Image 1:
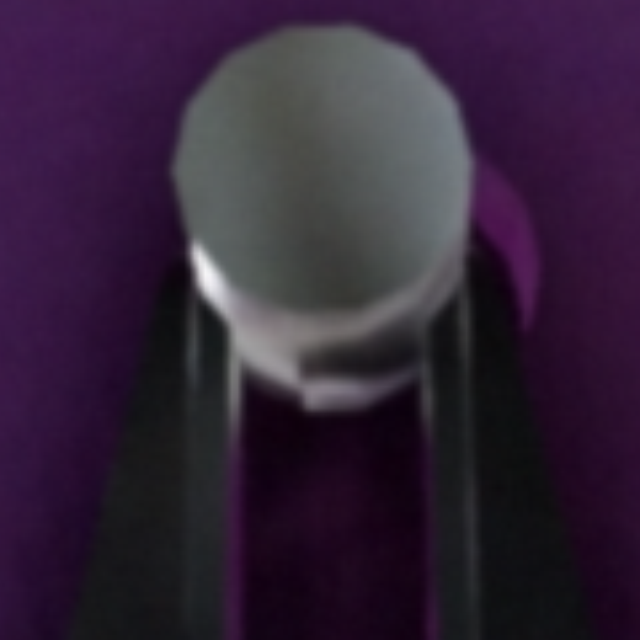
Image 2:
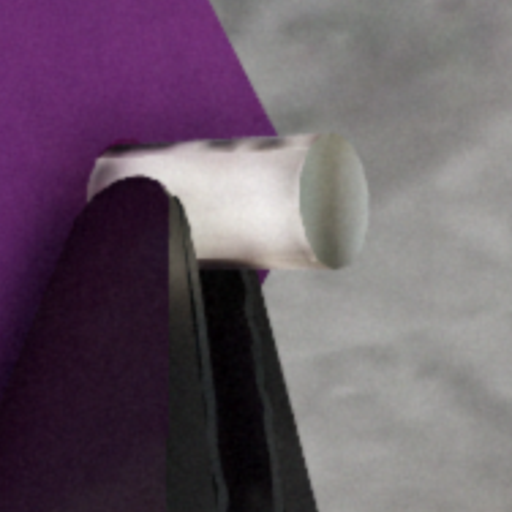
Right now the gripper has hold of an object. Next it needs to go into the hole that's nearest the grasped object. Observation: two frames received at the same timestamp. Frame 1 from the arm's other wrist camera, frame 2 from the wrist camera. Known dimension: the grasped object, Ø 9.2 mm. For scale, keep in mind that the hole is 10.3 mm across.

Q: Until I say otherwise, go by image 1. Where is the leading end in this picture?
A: (332, 282)
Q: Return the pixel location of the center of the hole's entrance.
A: (395, 266)
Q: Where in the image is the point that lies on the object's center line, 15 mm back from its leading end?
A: (323, 187)
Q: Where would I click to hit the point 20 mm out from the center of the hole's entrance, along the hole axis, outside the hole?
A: (408, 136)
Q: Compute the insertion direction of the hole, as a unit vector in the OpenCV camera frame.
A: [0.03, 0.27, 0.96]
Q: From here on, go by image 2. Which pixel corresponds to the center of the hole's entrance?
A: (129, 204)
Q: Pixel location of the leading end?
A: (125, 204)
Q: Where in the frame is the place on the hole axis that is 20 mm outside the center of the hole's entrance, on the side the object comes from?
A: (365, 204)
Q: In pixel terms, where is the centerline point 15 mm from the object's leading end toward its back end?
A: (300, 201)
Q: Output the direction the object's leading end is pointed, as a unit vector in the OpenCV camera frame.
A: [-0.74, 0.12, 0.66]
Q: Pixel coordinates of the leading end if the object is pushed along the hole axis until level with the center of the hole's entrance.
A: (109, 204)
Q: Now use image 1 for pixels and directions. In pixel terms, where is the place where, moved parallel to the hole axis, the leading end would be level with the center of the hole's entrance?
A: (331, 290)
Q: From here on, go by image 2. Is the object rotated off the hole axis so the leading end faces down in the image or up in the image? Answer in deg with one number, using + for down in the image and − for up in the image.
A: 1
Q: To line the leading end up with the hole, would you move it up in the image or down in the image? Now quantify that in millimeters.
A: 0.0 mm
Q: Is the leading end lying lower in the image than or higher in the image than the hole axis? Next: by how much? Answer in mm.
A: 0.0 mm
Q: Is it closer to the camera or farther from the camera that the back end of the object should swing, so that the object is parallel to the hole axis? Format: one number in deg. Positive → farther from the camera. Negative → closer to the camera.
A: 1
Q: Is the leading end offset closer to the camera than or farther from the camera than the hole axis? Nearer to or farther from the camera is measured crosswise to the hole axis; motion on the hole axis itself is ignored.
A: closer
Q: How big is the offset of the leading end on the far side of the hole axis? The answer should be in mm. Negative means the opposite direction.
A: -2.4
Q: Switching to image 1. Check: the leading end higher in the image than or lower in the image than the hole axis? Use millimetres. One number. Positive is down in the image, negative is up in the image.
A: 0.9
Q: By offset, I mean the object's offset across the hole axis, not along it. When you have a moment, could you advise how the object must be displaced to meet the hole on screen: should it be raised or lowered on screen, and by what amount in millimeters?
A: Raised, 0.9 mm
